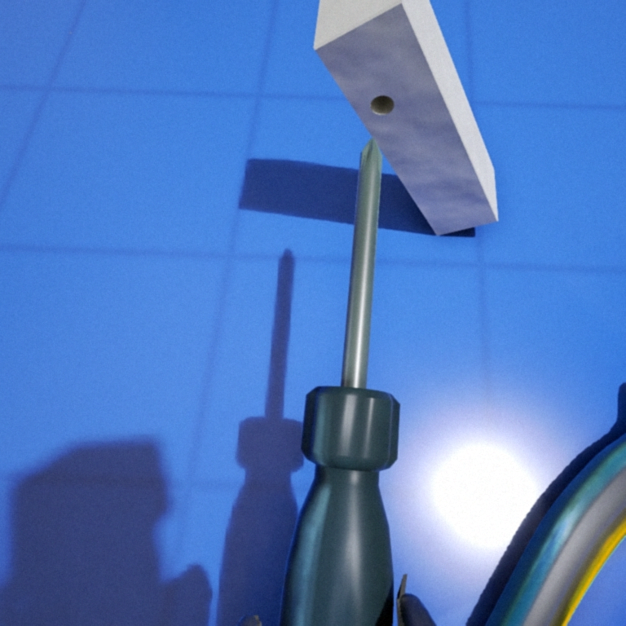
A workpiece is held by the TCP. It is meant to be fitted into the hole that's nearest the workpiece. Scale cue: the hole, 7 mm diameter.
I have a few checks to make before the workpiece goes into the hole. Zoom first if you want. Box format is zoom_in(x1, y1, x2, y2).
zoom_in(270, 50, 450, 230)
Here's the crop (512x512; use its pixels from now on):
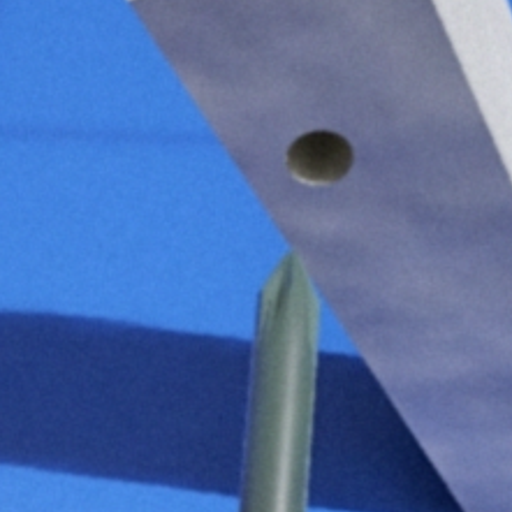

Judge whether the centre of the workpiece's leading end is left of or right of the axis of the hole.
Left

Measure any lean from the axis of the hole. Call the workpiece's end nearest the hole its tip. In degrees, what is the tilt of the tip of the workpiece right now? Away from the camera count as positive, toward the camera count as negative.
-8°

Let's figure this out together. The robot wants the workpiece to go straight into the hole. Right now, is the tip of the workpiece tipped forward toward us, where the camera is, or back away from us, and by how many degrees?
Forward toward us, 8 degrees.

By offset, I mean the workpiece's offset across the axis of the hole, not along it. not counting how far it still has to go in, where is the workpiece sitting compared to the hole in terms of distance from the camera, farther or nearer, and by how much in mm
nearer, 3 mm
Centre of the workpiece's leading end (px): (291, 255)
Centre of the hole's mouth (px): (319, 158)
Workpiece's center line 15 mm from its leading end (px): (281, 392)
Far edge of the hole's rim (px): (318, 185)
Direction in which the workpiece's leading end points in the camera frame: [0.10, -0.96, 0.26]
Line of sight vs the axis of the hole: 42°
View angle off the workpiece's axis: 53°
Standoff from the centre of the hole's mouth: 16 mm
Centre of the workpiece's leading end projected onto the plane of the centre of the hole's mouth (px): (298, 135)
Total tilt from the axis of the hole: 8°
